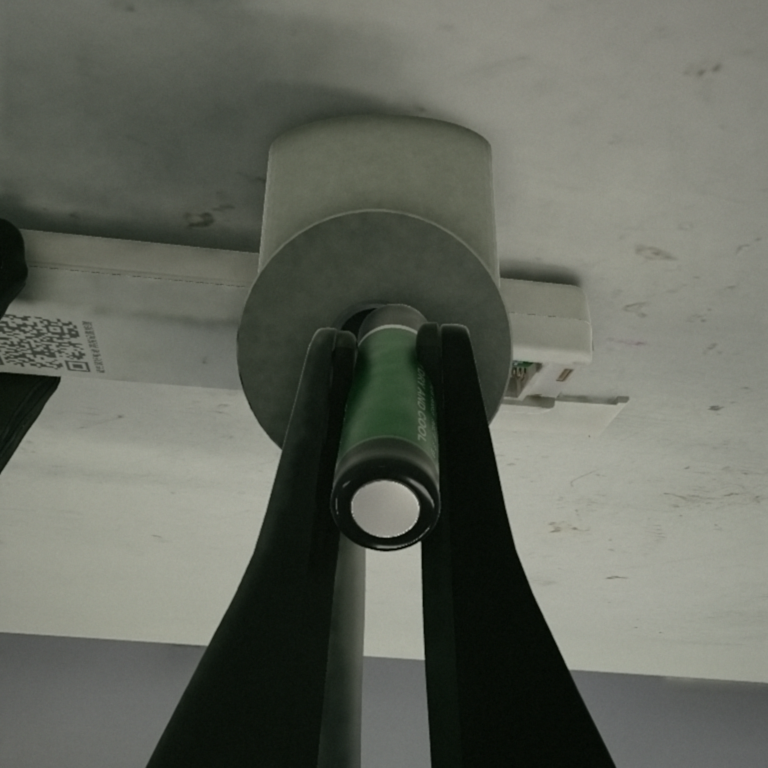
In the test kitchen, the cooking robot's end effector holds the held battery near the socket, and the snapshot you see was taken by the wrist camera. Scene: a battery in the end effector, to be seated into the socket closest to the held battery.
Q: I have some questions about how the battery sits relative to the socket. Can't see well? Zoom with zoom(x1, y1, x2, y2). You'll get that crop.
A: zoom(180, 100, 520, 440)
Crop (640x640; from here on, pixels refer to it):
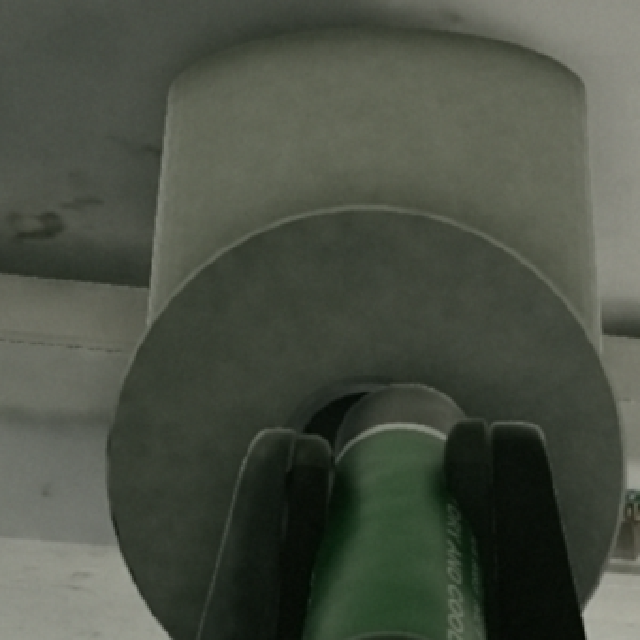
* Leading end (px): (406, 440)
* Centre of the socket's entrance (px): (365, 467)
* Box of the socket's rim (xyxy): [282, 383, 449, 551]
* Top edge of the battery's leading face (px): (405, 377)
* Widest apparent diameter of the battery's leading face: 132 px
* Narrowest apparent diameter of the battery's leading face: 122 px
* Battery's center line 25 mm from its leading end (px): (396, 594)
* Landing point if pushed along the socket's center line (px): (408, 445)
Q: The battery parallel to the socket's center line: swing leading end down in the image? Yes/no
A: Yes
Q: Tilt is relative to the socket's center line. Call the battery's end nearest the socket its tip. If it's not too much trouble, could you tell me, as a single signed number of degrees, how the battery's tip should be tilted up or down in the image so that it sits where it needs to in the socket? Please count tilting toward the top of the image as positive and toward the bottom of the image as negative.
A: -23°
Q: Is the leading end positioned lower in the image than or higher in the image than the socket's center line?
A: Higher
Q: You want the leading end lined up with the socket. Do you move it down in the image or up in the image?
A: Down
